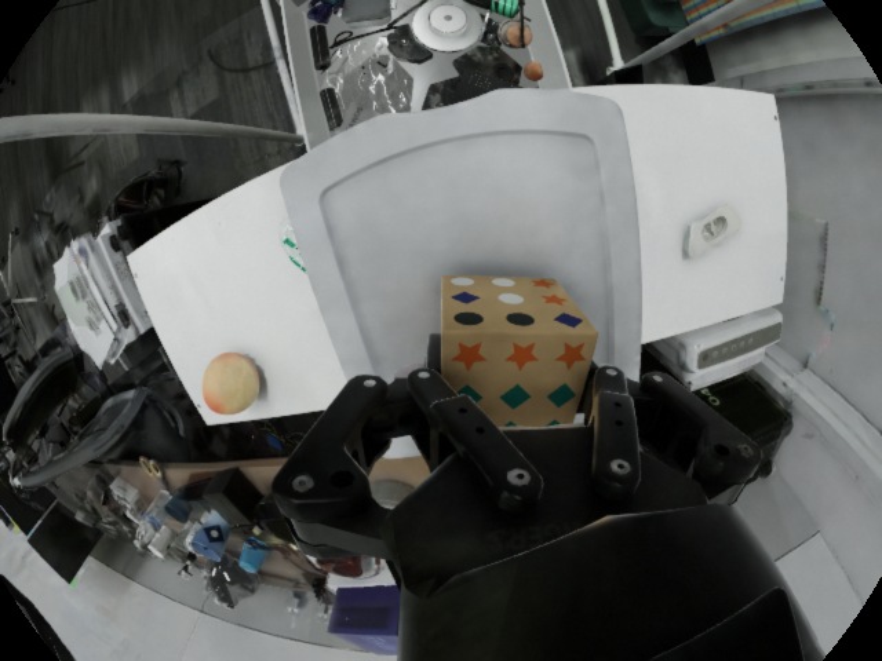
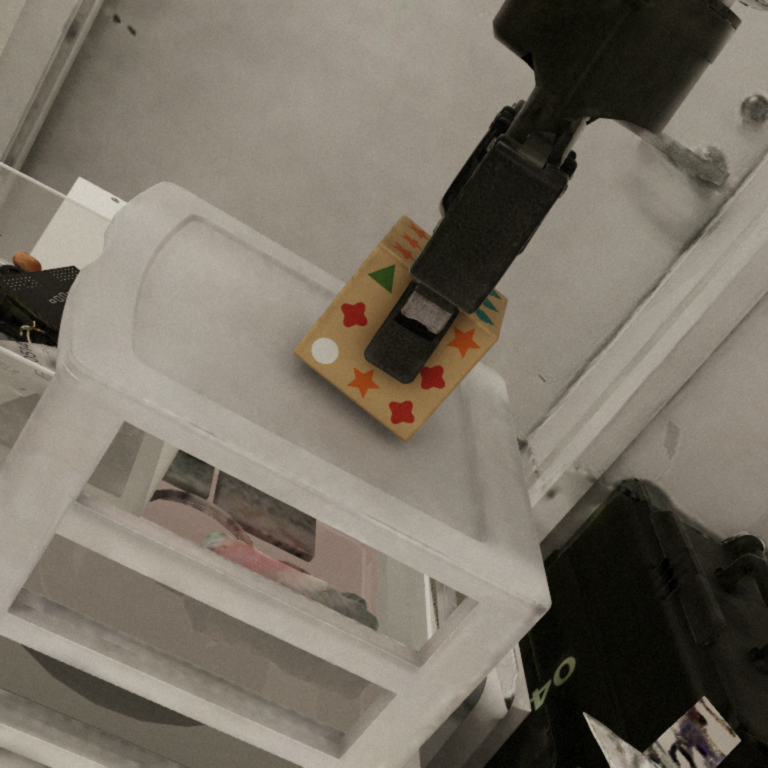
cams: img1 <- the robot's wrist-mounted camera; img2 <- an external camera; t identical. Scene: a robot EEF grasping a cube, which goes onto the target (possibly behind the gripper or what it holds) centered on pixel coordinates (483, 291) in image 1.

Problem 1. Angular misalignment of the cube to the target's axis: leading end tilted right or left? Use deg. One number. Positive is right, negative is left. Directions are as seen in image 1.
-1
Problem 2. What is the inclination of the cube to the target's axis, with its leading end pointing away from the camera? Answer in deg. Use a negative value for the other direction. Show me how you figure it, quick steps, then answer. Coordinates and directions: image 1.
Leading end at (495, 327)
50 mm back along its center line: (512, 385)
If it were straight, that would be at (507, 377)
The difference has a component of 8.5 px farther from the camera
At about 2.05 px/mm, that's 8.5 / 2.05 = 4.1 mm
Its back end leans asin(4.1 / 50) = 5° that way, so its leading end points closer to the camera
Answer: -5
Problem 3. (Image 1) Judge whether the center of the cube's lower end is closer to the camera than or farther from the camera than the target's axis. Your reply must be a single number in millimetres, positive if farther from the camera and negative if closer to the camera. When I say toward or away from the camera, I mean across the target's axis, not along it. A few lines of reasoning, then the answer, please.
Image 1: leading end at (495, 327), target at (483, 291)
Image 2: leading end at (362, 375), target at (317, 363)
Let g be the gap along the axis, d the offset away from image 1's camera, and s the offset to the right in image 1
s ≈ 1.6 mm
In image 1 it looks 19.6 mm out along the axis: 0.32 g + 0.95 d - 0.01 s = 19.6
In image 2 it looks 6.4 mm out along the axis: 0.9 g + 0.12 d + 0.41 s = 6.4
Solving: g = 3.8 mm, d = 19.4 mm
Answer: +19.4
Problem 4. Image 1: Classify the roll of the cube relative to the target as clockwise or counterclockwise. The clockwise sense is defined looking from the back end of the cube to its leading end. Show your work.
Across its leading end, its midline runs from (440, 326) to (547, 327)
Matched to the target, that would run from (442, 338) to (548, 316)
So it's rolled about 14° clockwise
Answer: clockwise
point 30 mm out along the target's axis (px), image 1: (488, 312)
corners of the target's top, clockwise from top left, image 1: (315, 179), (589, 121), (611, 388), (396, 427)
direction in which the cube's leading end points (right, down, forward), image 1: [0.00, -0.48, 0.88]
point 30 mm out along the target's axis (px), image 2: (356, 307)
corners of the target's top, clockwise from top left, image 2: (176, 207), (462, 371), (487, 549), (108, 352)
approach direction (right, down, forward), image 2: [-0.54, 0.74, 0.41]
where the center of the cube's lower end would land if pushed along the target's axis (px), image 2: (357, 382)
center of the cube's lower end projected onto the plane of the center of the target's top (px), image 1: (494, 324)
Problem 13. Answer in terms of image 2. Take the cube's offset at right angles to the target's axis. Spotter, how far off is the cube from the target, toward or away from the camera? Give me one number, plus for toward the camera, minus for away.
-7.3 mm
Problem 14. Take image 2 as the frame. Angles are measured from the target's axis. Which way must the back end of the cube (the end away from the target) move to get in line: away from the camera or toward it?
Toward it
